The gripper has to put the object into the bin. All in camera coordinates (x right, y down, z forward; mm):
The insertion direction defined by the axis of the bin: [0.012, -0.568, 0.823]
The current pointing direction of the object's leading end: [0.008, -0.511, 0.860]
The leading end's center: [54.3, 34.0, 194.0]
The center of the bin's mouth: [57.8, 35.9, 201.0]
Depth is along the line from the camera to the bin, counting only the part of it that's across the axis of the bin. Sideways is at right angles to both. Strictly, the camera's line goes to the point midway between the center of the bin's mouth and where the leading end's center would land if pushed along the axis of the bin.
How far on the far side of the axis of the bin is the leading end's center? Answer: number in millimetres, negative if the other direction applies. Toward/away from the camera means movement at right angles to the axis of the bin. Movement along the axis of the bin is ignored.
-6.4
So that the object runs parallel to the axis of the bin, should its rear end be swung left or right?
Left
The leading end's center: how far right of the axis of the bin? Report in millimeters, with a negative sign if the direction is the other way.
-1.2
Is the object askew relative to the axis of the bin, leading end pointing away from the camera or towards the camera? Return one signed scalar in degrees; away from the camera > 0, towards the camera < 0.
4
